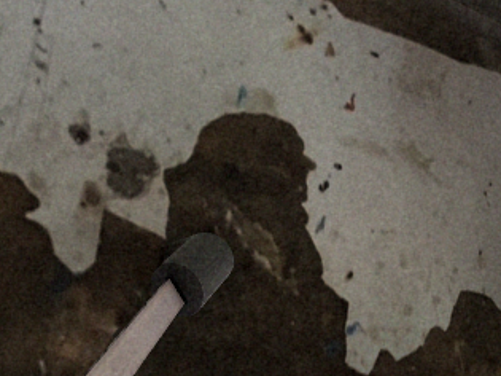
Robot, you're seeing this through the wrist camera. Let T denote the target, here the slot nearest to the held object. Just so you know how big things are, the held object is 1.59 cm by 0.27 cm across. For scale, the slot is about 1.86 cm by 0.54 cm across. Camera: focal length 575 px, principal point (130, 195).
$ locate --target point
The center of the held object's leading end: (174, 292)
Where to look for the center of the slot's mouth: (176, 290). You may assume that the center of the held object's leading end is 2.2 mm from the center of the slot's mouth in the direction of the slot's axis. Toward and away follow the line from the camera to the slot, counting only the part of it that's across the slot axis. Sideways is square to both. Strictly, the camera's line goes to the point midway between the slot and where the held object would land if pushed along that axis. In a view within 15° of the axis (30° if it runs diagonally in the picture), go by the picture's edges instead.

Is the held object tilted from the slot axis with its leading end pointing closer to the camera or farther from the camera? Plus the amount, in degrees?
8 deg farther
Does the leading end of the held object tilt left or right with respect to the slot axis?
Left
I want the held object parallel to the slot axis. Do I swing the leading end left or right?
Right
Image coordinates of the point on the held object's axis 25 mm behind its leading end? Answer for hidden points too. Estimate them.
(160, 310)
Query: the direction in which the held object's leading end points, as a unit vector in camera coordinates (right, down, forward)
[0.36, -0.22, 0.90]
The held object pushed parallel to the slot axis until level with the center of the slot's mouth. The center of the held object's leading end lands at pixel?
(176, 290)
